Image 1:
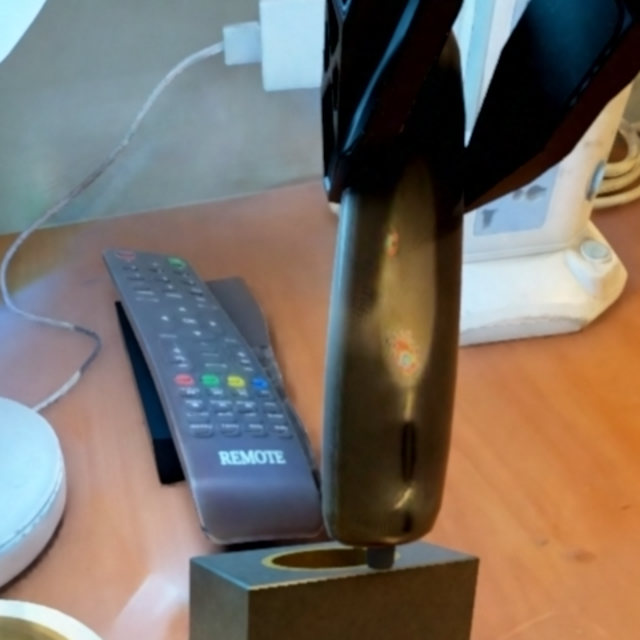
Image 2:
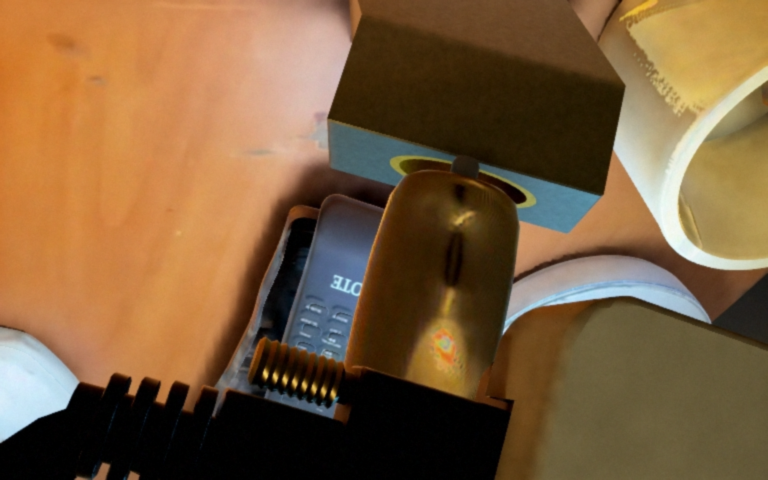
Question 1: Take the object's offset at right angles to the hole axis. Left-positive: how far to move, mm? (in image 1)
12.8 mm
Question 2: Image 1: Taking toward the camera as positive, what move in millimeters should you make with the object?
-13.9 mm
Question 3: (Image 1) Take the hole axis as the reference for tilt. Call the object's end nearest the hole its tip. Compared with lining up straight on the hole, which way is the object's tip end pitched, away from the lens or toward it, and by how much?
Away from the lens, 2°
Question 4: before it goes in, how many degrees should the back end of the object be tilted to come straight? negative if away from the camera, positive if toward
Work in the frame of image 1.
-2°
